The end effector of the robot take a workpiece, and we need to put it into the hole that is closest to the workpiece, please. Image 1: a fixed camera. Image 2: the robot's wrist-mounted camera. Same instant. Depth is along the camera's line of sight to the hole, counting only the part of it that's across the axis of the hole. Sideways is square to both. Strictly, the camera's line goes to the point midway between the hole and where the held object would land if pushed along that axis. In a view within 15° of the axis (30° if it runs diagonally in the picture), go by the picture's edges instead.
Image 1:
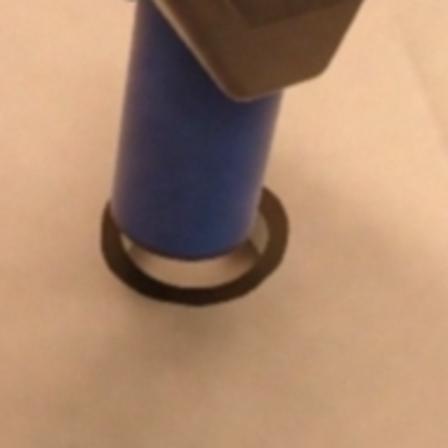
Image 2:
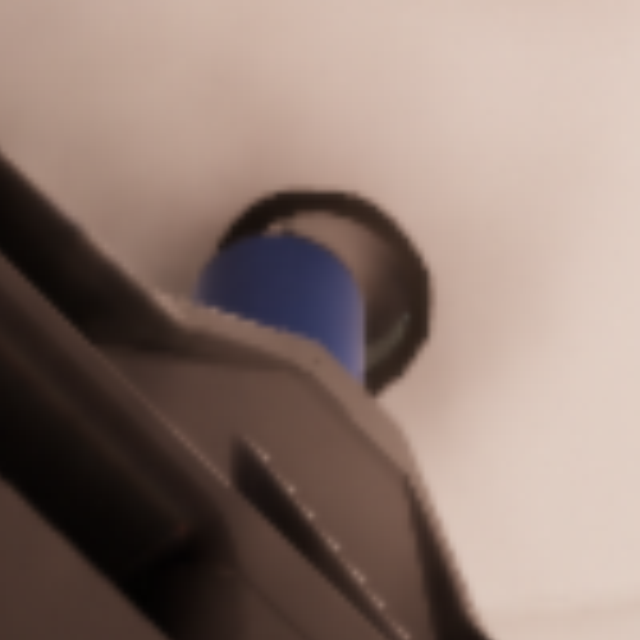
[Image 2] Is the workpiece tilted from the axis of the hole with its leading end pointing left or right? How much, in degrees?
left, 8°
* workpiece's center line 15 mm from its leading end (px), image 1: (200, 109)
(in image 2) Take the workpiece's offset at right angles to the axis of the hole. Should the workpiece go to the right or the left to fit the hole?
It should go to the right.
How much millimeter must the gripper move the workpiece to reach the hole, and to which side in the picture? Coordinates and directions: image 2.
3.5 mm to the right
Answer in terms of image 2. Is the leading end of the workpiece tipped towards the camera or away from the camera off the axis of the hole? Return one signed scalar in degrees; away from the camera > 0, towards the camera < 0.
-4
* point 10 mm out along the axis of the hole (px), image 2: (305, 339)
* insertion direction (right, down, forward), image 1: [-0.06, 0.64, 0.76]
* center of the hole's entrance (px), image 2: (320, 299)
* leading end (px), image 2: (276, 308)
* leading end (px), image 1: (182, 212)
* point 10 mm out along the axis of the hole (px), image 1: (196, 172)
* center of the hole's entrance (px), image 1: (195, 229)
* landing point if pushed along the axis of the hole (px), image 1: (181, 250)
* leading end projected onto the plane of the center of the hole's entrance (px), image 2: (287, 282)
